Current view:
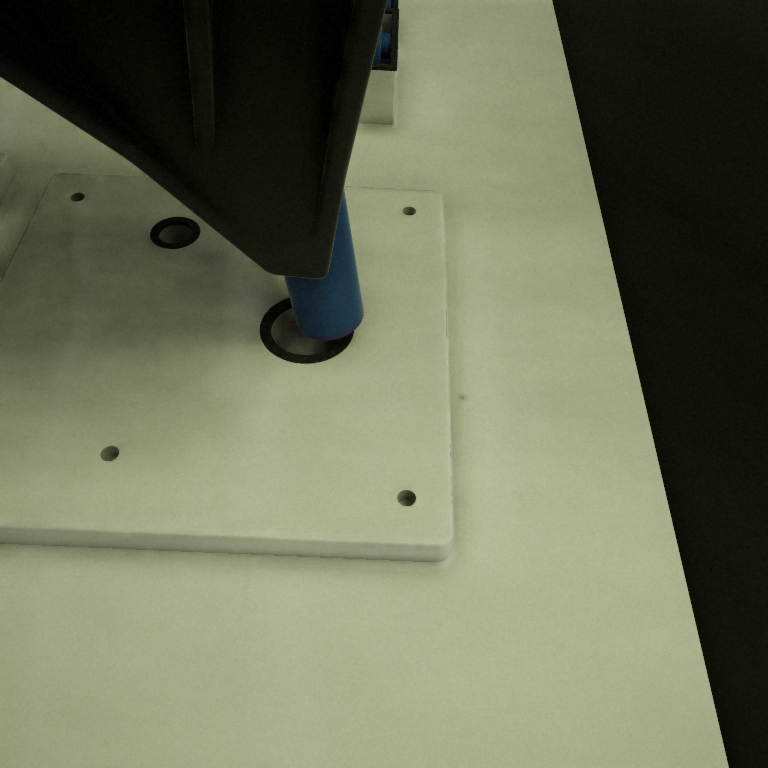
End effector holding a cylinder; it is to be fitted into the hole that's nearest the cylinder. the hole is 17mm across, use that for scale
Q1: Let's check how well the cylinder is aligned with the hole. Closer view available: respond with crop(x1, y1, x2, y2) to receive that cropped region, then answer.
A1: crop(220, 190, 430, 400)
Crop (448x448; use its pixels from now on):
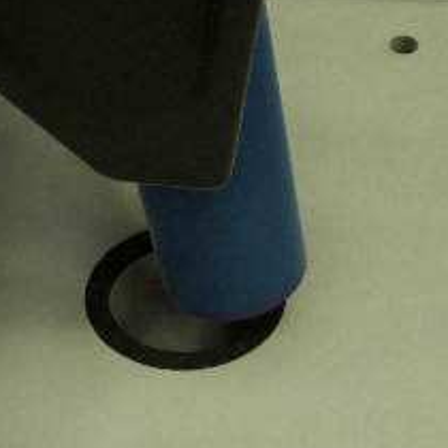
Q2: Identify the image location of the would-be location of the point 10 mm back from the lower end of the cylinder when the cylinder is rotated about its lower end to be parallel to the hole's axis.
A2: (233,203)
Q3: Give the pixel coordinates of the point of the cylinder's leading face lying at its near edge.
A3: (237,323)
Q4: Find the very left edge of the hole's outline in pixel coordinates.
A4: (107,296)
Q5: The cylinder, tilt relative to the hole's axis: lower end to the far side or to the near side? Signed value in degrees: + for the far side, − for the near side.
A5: -1
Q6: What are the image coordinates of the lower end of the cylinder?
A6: (235,269)
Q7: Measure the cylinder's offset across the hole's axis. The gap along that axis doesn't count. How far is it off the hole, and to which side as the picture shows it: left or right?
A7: 6 mm to the right
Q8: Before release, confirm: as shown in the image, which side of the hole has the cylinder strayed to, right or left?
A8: Right
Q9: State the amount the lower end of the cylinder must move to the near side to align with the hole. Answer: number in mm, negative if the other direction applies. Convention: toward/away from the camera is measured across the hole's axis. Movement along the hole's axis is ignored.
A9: -1
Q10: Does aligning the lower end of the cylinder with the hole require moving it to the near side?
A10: no
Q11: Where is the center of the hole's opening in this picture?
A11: (185,294)
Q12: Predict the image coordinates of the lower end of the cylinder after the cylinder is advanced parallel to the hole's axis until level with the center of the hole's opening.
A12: (235,296)
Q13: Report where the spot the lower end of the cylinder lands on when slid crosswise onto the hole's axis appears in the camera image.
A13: (184,267)
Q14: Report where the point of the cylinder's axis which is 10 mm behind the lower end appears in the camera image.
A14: (220,203)
